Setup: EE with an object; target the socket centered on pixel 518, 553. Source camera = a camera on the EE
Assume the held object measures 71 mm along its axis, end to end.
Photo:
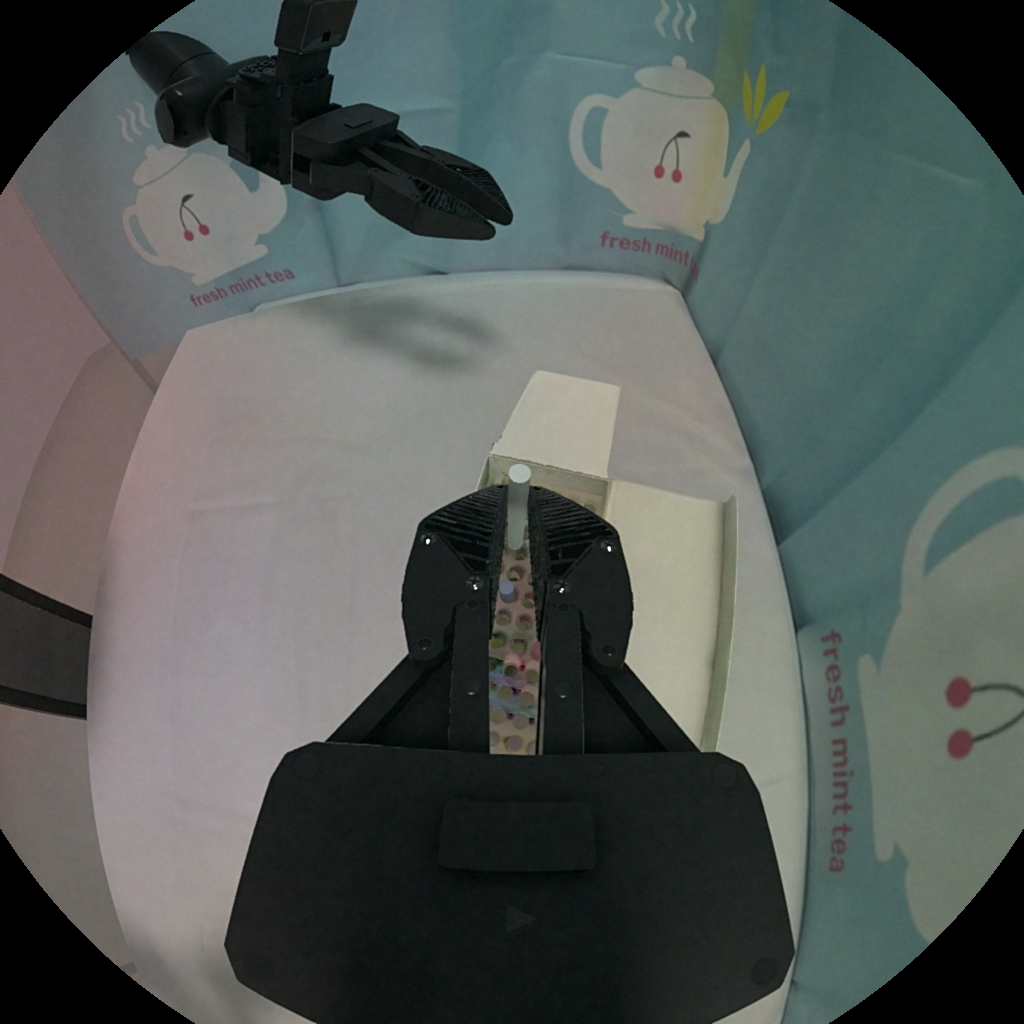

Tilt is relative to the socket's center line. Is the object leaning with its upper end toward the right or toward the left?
Its upper end is leaning toward the right.
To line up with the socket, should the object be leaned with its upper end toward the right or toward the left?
Its upper end should be leaned toward the left.
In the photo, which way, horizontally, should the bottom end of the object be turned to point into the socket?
Right
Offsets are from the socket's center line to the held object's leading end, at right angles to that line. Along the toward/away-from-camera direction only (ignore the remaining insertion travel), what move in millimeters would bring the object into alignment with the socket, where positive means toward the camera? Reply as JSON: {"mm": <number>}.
{"mm": -4.6}
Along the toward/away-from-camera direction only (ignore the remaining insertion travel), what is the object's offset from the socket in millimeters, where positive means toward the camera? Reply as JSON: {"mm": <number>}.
{"mm": 4.6}
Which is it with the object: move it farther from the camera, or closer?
Move it farther from the camera, 4.6 mm.
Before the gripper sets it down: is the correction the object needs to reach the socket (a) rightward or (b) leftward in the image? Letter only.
a
